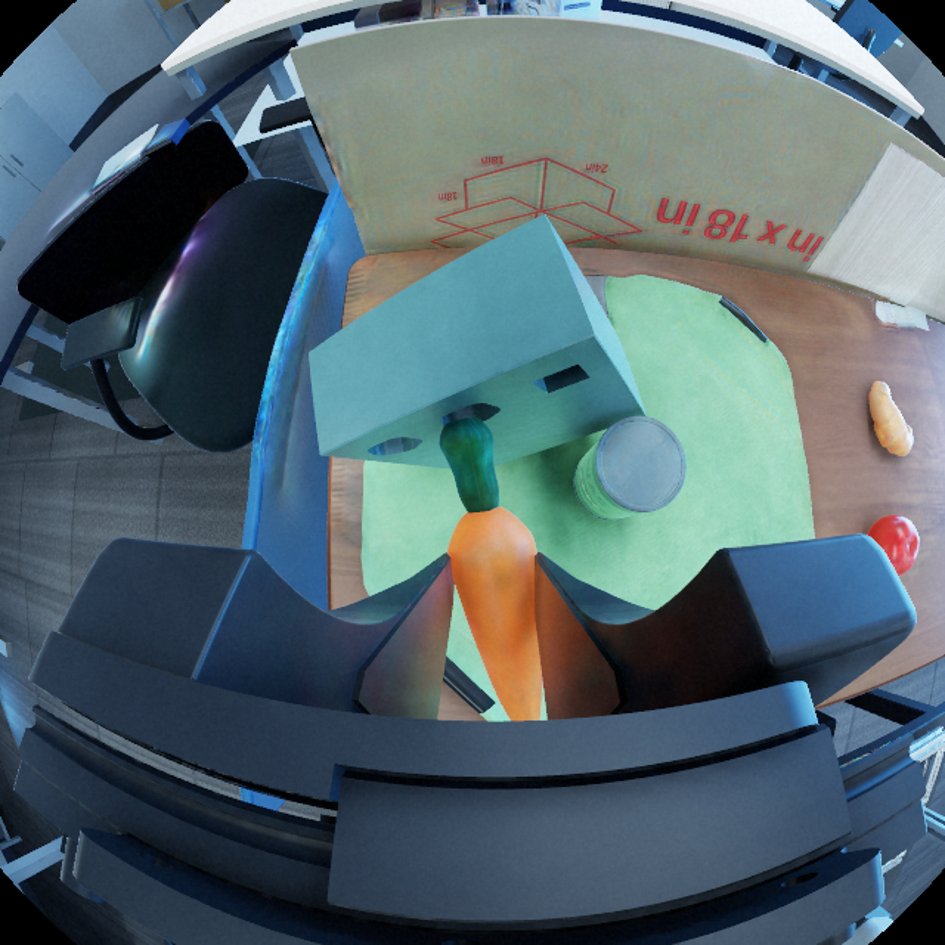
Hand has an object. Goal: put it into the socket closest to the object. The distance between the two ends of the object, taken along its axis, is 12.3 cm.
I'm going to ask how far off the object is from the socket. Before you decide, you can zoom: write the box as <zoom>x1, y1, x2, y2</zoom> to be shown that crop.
<zoom>340, 350, 590, 600</zoom>
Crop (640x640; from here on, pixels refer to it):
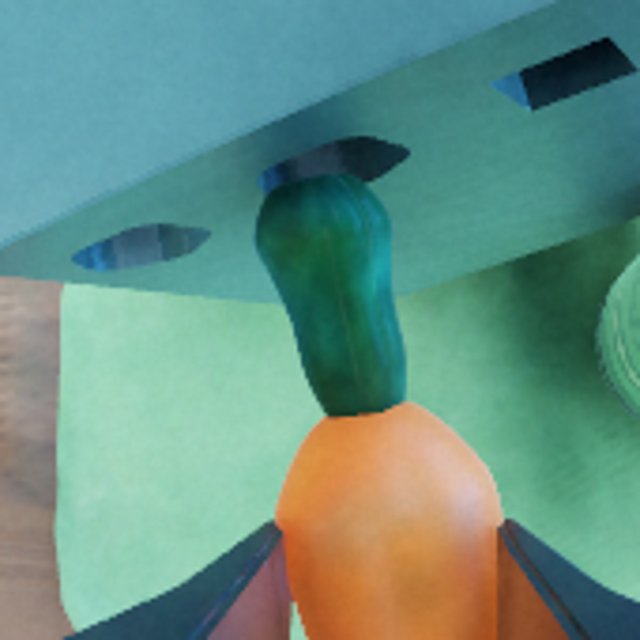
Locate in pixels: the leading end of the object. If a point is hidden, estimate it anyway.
[308, 178]
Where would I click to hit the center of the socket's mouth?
[333, 168]
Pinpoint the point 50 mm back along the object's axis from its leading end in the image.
[397, 558]
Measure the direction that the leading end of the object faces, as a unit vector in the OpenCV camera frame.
[-0.23, -0.97, -0.04]
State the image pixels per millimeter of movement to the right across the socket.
7.7
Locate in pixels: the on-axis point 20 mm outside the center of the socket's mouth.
[368, 316]
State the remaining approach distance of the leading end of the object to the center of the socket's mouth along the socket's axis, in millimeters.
1.7 mm
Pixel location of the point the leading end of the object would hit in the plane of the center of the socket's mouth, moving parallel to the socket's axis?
[305, 166]
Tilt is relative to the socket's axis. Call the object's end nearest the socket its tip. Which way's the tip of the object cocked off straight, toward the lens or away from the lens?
Toward
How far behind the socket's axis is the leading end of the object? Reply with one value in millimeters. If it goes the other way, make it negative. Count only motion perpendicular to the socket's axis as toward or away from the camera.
-3.6
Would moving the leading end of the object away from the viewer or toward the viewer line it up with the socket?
away
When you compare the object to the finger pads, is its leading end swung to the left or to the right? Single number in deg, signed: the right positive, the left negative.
-13
